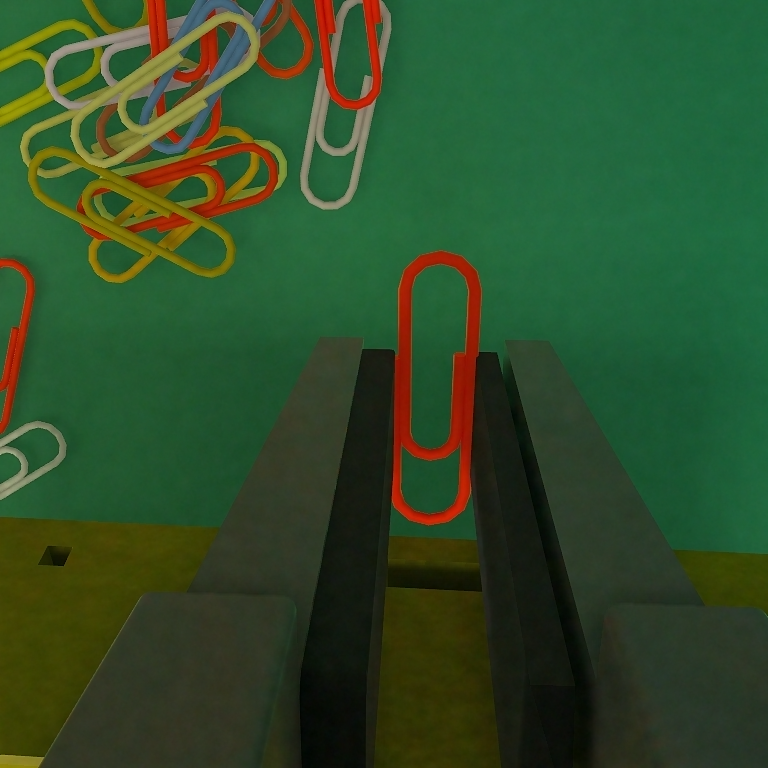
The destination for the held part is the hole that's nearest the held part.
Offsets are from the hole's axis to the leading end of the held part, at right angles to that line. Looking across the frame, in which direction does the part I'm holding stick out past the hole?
To the left.

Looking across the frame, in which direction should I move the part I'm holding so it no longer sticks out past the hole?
To the right.

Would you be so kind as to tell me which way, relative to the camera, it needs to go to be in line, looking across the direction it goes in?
Toward the camera

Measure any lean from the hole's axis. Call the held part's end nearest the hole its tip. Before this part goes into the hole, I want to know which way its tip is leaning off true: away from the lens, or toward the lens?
Toward the lens
